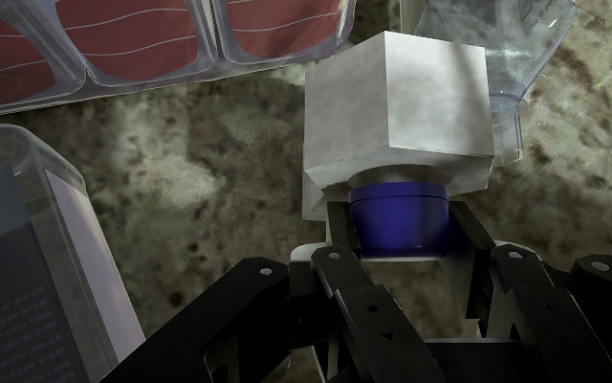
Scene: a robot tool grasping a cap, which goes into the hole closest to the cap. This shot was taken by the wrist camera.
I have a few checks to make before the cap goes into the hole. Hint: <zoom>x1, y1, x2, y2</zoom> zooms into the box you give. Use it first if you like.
<zoom>310, 110, 520, 320</zoom>
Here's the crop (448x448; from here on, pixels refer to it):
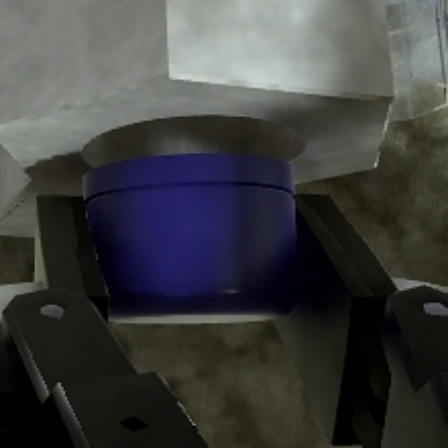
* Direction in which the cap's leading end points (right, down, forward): [-0.01, -0.98, 0.19]
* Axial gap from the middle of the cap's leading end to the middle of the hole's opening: 3.1 mm
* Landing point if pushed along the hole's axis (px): (185, 155)
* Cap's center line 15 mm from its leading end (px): (190, 273)
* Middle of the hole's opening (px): (191, 151)
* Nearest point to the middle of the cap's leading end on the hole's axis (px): (192, 171)
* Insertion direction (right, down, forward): [0.01, -0.96, 0.28]
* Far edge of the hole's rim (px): (192, 181)
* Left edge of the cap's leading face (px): (83, 179)
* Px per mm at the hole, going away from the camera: 1.9
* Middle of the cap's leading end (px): (186, 174)

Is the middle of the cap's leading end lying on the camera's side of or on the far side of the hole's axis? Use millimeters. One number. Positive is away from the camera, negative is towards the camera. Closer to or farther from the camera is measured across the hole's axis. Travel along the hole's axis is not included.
1.9
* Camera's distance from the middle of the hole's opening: 16.6 cm

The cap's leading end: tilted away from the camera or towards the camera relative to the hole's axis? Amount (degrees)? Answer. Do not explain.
5° towards

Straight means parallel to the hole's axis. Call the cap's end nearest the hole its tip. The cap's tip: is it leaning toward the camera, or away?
toward
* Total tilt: 5°
